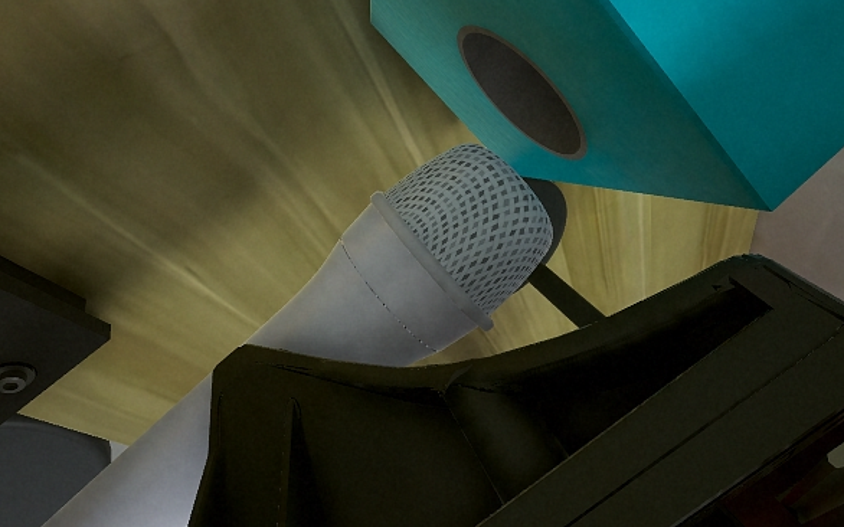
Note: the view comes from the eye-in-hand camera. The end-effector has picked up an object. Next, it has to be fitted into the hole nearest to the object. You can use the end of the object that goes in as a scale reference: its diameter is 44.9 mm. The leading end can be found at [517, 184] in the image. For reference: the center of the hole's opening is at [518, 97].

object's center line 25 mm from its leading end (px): [449, 242]
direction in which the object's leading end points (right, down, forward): [0.75, -0.65, -0.09]
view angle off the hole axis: 72°
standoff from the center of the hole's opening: 20 mm
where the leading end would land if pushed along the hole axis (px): [571, 130]

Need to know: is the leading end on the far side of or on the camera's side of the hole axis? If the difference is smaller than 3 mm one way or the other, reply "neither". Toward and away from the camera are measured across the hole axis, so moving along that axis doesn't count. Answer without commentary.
camera's side

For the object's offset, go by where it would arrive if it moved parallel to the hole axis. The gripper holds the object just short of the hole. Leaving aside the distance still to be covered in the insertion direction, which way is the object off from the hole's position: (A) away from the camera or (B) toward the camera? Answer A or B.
B

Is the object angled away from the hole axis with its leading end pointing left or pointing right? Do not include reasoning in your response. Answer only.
right

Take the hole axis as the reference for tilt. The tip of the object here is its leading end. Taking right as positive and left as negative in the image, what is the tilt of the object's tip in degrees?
4°

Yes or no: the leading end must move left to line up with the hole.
yes

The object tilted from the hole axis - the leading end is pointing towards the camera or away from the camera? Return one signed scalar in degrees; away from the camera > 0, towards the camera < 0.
1

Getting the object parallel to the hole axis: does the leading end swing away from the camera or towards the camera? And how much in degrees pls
1° towards
